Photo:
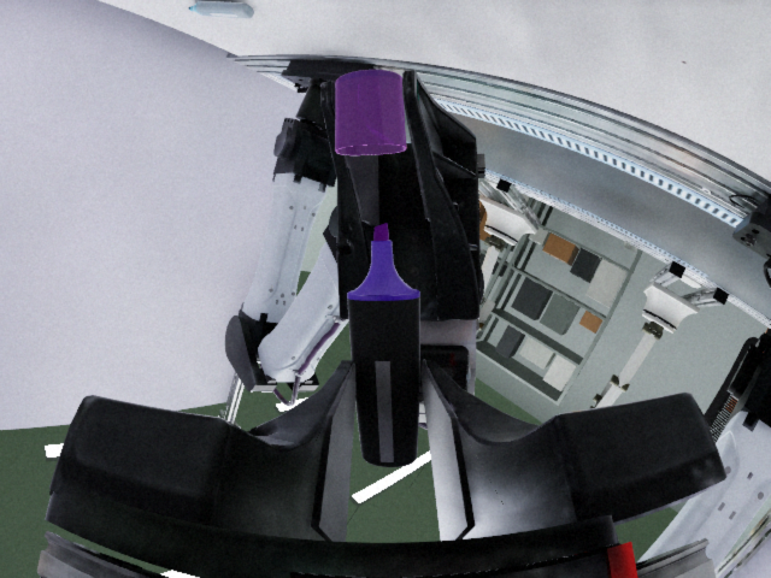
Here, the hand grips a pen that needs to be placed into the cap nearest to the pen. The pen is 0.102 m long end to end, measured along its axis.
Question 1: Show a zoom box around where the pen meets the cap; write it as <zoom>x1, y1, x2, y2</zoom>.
<zoom>270, 100, 500, 330</zoom>
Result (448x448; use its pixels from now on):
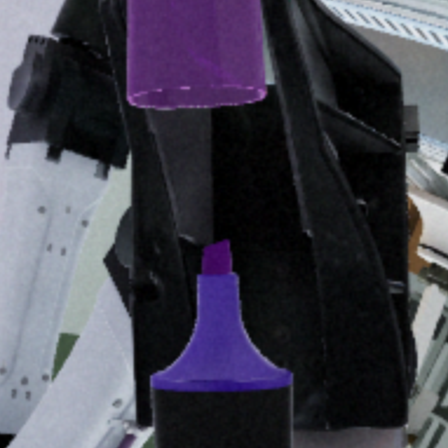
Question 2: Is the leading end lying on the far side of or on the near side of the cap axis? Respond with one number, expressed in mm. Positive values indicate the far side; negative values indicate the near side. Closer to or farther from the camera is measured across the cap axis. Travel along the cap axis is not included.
-1
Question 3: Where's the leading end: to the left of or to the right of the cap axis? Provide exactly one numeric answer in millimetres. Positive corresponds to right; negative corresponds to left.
3
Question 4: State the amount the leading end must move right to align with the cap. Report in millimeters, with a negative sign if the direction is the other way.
-3
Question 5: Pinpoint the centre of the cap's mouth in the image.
(196, 97)
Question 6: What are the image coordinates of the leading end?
(216, 239)
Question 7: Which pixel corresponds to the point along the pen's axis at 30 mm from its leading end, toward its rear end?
(222, 394)
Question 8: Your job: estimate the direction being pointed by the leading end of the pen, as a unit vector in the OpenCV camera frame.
[-0.03, -0.99, -0.16]
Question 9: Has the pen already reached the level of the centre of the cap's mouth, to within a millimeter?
no
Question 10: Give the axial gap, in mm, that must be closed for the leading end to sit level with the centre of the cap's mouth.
28 mm
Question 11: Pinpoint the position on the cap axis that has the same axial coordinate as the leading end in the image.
(200, 240)
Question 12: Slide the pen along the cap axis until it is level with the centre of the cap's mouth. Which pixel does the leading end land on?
(212, 96)
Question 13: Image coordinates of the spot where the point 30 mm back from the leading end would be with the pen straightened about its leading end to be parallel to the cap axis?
(221, 395)
